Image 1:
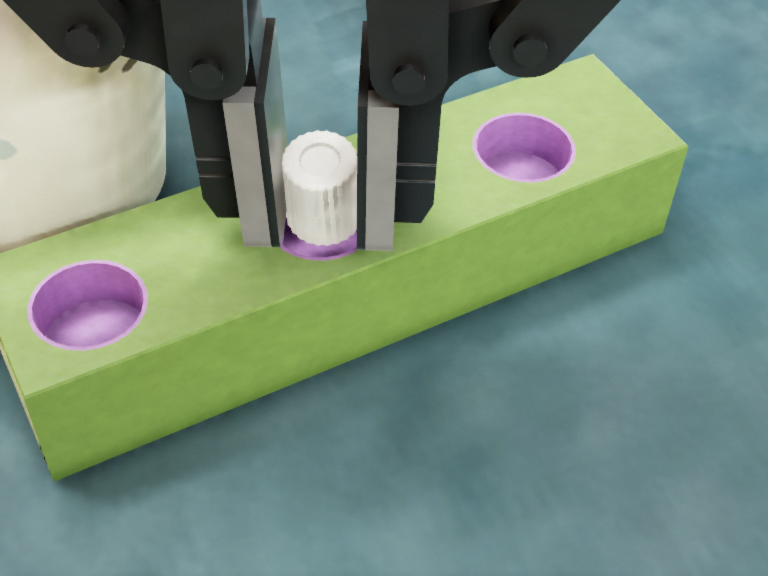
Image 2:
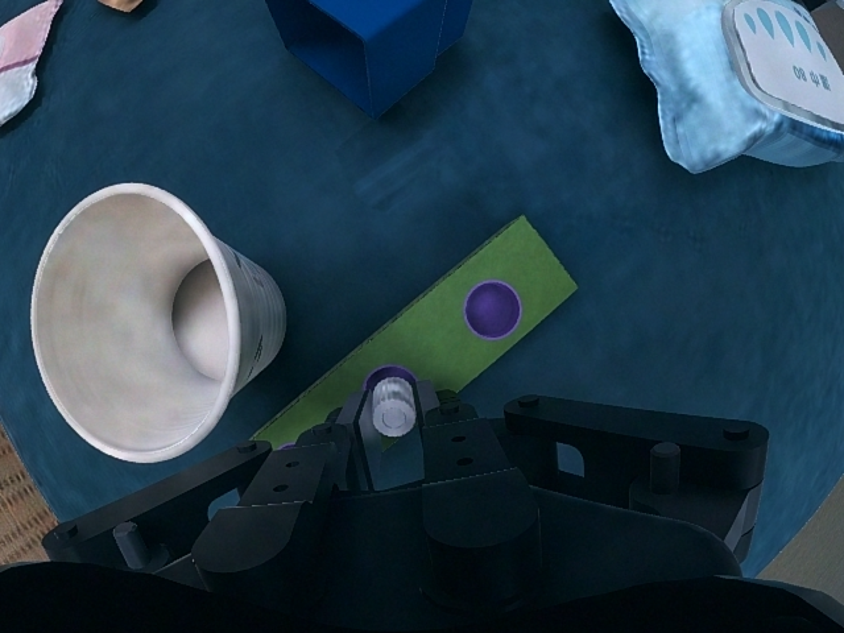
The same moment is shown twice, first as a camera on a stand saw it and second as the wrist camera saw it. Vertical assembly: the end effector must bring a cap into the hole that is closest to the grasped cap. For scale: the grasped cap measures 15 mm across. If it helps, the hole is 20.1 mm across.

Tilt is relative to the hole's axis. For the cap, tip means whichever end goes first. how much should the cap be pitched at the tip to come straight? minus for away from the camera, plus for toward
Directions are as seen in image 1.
+9.7°
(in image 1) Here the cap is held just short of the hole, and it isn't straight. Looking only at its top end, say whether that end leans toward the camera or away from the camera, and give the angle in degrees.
Toward the camera, 9.7°
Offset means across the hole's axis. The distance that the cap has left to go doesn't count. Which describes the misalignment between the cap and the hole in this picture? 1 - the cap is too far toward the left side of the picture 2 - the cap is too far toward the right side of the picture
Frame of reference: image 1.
2
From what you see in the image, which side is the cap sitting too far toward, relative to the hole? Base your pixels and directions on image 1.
The right
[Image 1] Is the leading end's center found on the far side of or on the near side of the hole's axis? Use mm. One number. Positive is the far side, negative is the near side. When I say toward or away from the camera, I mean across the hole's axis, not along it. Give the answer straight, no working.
-0.4
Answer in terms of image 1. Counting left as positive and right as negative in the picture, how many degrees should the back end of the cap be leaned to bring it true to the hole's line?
-2.3°
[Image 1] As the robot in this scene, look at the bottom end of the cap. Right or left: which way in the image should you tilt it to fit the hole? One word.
left
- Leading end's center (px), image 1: (324, 214)
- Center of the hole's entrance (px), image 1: (320, 219)
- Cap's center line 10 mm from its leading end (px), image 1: (321, 184)
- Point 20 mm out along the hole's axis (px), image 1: (319, 143)
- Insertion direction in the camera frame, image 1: [-0.03, 0.66, 0.75]
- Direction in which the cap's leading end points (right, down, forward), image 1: [0.01, 0.52, 0.86]
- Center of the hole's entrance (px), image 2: (391, 394)
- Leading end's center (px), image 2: (393, 395)
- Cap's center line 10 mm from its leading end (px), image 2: (393, 407)
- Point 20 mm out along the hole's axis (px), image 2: (391, 409)
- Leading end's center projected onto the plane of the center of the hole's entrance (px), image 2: (393, 394)
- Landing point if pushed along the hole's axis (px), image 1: (324, 221)
